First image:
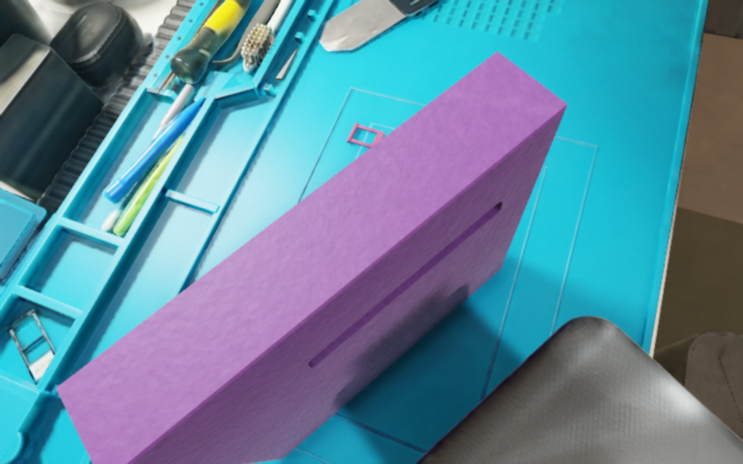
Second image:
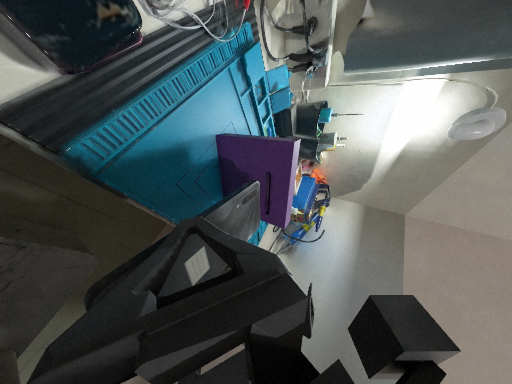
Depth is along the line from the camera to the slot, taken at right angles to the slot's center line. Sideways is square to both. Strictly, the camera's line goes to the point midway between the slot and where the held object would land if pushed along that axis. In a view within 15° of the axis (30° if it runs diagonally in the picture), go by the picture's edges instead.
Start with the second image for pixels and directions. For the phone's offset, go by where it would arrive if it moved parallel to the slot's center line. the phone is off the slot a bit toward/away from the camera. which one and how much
toward, 8.1 mm
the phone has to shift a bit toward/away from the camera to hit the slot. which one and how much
away, 8.1 mm
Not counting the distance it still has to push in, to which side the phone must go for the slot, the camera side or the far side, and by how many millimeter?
To the far side, 8.1 mm.
